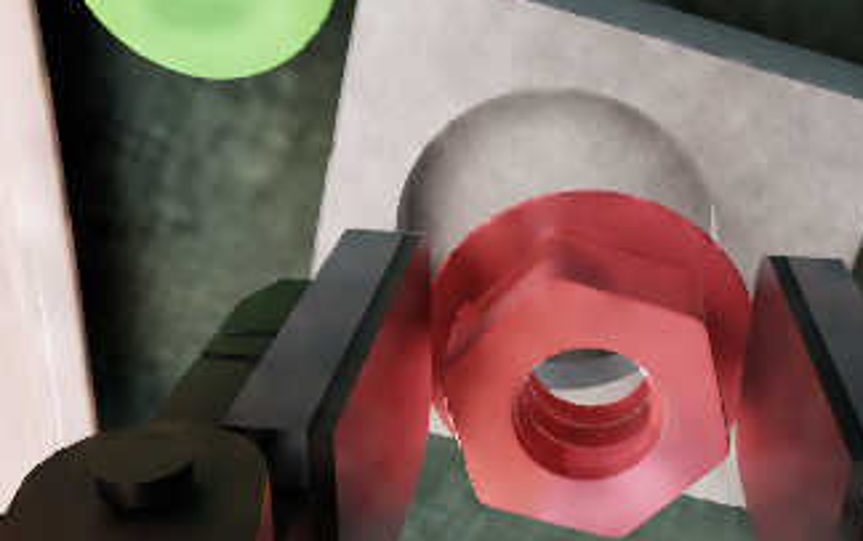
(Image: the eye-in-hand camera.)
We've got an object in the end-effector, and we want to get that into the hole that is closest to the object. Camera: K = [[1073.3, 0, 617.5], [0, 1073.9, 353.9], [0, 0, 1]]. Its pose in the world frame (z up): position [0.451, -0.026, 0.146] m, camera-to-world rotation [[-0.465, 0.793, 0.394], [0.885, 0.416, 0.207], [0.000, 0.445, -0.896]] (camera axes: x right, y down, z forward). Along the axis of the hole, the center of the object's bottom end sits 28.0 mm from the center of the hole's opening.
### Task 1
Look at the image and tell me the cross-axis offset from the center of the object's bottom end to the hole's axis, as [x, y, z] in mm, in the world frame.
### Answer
[2.1, -4.2, 0.0]

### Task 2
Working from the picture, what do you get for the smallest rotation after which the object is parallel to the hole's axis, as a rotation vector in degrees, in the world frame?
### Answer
[0, 1, 0]

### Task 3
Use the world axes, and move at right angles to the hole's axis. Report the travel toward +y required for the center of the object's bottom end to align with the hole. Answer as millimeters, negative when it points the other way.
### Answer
-4

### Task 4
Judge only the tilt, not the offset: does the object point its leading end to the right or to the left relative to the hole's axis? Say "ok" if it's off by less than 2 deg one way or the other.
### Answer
ok

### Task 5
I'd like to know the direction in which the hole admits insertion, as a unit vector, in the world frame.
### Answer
[0.00, 0.00, -1.00]

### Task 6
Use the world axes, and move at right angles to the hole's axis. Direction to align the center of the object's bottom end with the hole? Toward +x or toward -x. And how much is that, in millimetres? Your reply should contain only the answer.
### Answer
2 mm +x

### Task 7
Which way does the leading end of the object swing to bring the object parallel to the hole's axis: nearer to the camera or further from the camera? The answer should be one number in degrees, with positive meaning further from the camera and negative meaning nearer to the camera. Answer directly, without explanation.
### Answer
-1

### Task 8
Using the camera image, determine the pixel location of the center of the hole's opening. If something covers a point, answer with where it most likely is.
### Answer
(556, 248)

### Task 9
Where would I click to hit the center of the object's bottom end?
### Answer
(589, 351)

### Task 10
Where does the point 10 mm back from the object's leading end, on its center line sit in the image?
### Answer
(588, 399)

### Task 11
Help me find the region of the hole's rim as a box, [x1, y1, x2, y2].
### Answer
[395, 87, 717, 390]

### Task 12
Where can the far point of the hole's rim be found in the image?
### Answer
(543, 389)

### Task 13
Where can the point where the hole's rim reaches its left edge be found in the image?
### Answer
(394, 232)

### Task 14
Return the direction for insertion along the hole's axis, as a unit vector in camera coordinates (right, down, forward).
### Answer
[0.00, -0.44, 0.90]

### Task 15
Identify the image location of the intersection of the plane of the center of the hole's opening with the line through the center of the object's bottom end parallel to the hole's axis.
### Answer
(594, 249)
